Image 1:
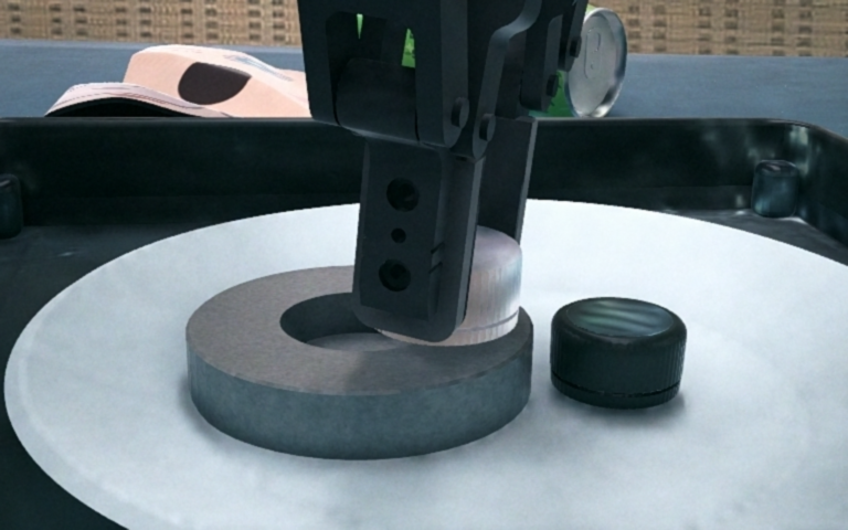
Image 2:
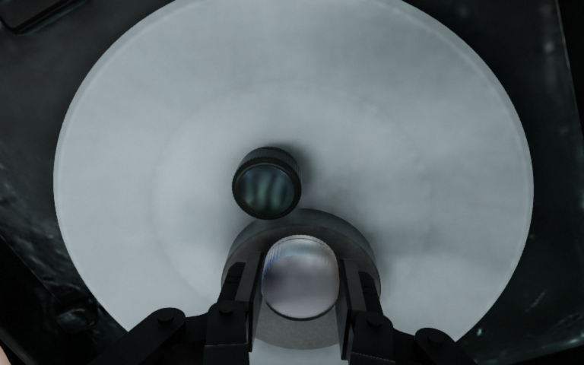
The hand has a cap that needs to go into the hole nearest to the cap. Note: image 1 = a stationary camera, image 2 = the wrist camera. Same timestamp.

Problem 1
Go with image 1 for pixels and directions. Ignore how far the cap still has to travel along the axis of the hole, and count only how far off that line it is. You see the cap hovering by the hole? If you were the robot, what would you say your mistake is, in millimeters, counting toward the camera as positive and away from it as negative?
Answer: +5.9 mm
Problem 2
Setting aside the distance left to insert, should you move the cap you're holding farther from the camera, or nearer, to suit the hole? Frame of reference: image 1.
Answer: Farther
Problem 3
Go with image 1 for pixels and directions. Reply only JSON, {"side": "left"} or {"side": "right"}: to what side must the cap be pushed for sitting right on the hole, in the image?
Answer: {"side": "left"}
